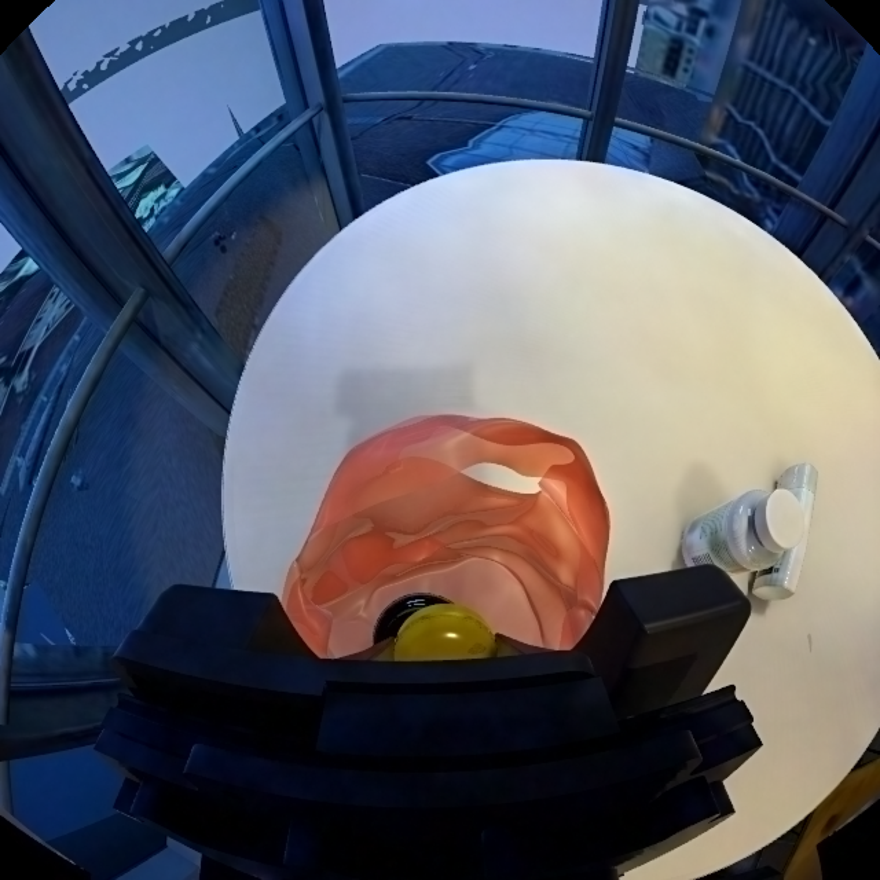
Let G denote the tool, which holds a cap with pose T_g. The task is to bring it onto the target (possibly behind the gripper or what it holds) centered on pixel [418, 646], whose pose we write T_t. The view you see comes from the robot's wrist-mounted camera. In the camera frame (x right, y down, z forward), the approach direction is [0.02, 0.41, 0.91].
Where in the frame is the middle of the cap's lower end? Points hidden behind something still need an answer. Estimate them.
(445, 648)

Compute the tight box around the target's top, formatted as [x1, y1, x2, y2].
[382, 610, 455, 680]

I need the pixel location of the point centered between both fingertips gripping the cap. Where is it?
(442, 644)

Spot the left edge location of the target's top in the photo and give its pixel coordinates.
(382, 644)

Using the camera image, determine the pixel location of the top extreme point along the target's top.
(419, 610)

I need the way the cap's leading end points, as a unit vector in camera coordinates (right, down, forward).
[0.00, 0.07, 1.00]

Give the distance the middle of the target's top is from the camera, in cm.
18.0 cm

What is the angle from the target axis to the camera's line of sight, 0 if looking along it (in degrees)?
7

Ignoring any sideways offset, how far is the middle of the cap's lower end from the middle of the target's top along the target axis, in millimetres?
Hard to tell from nearly end-on: roughly 7 to 26 mm. A look from the side would help.

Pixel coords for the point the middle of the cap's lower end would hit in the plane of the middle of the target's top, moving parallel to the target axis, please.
(445, 645)

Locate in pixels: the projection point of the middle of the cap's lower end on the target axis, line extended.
(416, 649)

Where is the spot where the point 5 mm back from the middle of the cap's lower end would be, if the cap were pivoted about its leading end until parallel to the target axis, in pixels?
(445, 650)

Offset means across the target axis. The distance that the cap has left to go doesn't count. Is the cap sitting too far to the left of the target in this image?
No

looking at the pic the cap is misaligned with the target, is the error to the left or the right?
to the right

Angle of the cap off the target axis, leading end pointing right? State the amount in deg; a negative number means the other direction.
-1

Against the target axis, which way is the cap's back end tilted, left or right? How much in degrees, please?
1° right

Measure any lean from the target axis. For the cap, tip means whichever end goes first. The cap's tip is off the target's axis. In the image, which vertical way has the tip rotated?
Up

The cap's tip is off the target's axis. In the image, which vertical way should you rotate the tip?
Down
